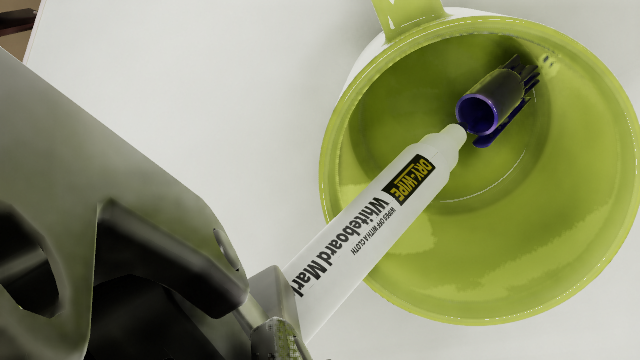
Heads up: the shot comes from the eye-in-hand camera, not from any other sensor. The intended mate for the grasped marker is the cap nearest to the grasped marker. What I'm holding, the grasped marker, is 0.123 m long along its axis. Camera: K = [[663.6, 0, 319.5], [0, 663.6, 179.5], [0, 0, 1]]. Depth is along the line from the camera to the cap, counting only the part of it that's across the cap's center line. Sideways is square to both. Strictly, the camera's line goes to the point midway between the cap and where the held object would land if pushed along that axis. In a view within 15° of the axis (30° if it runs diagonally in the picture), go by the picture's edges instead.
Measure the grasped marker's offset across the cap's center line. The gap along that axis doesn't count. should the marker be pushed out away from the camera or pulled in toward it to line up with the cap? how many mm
pushed out away from the camera, 8.0 mm
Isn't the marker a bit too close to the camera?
Yes
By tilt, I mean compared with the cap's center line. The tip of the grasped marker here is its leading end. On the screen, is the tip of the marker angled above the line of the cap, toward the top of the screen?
Yes
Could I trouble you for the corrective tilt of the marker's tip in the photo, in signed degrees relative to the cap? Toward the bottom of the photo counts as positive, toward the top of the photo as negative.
+1.9°
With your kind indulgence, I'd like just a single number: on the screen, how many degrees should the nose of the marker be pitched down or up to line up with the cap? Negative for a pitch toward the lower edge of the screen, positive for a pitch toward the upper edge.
-1.9°
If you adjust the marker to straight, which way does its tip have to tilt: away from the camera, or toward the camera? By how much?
Toward the camera, 2.3 degrees
